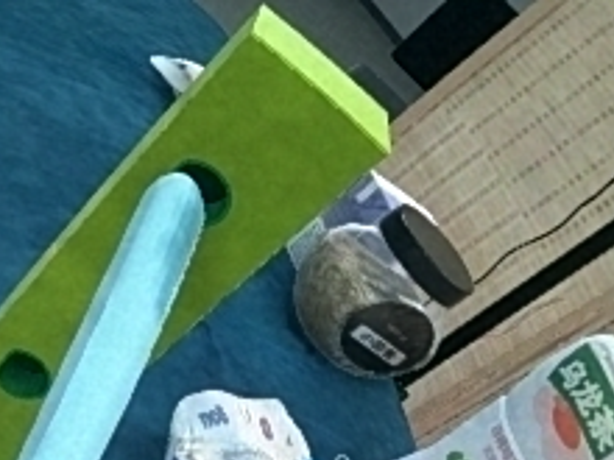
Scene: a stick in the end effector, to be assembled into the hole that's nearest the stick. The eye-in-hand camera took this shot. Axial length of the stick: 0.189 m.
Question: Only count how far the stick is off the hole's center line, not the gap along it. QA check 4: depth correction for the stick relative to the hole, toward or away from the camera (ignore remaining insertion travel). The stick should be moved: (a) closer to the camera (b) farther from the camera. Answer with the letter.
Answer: b
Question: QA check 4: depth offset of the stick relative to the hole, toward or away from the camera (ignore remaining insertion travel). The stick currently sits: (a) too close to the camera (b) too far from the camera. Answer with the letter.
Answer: a
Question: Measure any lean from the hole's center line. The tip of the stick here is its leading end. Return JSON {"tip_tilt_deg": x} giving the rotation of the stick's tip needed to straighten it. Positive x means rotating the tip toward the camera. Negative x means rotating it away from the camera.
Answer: {"tip_tilt_deg": -23}
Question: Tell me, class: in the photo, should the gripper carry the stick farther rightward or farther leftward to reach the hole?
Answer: It should carry it farther rightward.
